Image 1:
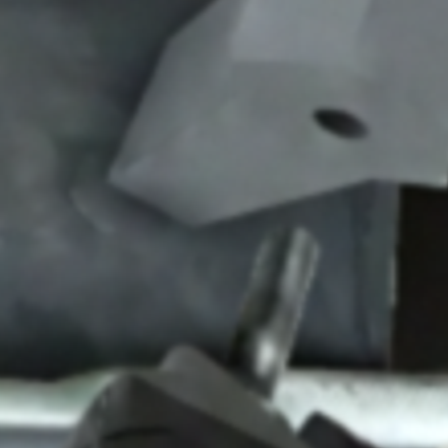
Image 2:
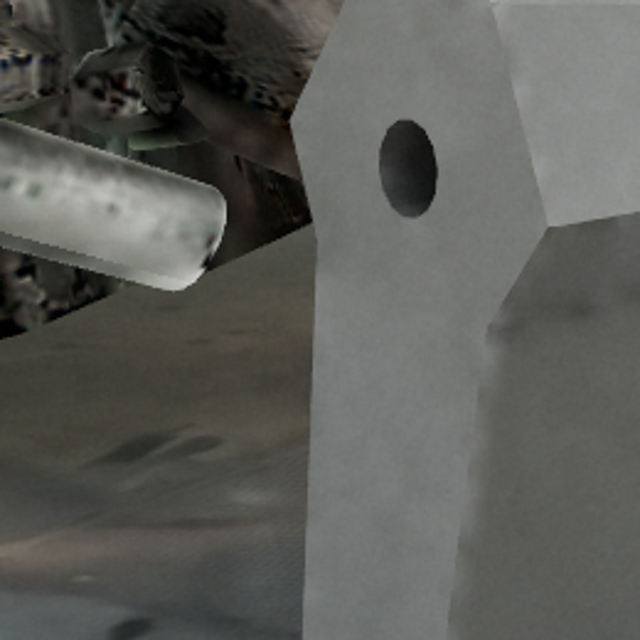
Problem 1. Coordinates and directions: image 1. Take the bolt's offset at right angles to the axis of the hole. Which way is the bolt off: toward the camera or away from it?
Away from the camera, 4 mm.
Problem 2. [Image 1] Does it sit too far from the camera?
Yes.
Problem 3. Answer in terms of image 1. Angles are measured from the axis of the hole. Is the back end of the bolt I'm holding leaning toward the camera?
Yes.
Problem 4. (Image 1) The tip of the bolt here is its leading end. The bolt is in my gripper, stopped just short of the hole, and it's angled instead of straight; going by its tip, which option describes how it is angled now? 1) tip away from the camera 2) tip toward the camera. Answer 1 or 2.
1
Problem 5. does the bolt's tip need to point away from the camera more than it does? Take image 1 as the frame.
no
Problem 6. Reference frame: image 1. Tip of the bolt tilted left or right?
Left
